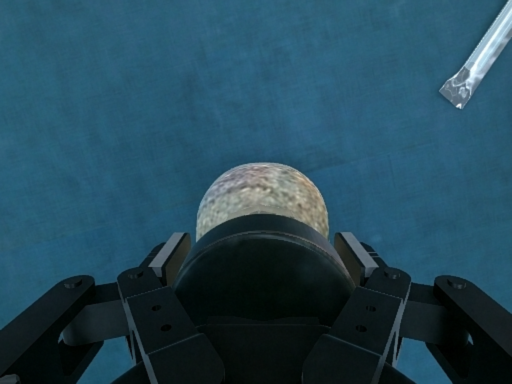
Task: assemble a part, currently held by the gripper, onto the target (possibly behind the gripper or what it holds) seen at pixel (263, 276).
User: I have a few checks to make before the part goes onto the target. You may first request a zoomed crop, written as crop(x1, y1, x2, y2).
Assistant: crop(150, 144, 390, 384)
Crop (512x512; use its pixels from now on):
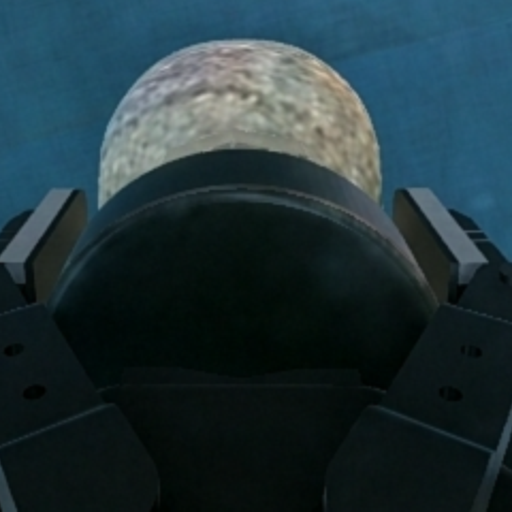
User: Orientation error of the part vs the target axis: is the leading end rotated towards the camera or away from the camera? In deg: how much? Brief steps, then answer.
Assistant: Leading end at (240, 315)
10 mm back along its center line: (240, 348)
If it were straight, that would be at (241, 341)
The difference has a component of 7.2 px away from the camera
At about 5.62 px/mm, that's 7.2 / 5.62 = 1.3 mm
Its back end leans asin(1.3 / 10) = 7° that way, so its leading end points towards the camera
Answer: towards, 7°
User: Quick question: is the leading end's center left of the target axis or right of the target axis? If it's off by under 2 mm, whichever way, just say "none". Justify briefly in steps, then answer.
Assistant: Leading end at (240, 315), target at (242, 283)
Gap along the axis ≈ 14.3 mm
Pushed straight on, it lands at (239, 284)
Its miss has a component of 2.3 px left
Scale that way ≈ 4.87 px/mm
Offset = 2.3 / 4.87 = 0.5 mm
Answer: none
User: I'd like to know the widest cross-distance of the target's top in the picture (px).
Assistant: 284 px
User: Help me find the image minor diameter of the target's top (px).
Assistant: 270 px
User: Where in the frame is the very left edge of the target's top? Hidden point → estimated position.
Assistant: (100, 286)
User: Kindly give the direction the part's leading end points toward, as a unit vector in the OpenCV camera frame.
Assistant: [0.01, -0.24, 0.97]
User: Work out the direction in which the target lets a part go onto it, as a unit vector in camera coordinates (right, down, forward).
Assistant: [0.01, -0.12, 0.99]
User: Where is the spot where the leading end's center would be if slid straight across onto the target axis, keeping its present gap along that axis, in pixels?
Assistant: (243, 313)
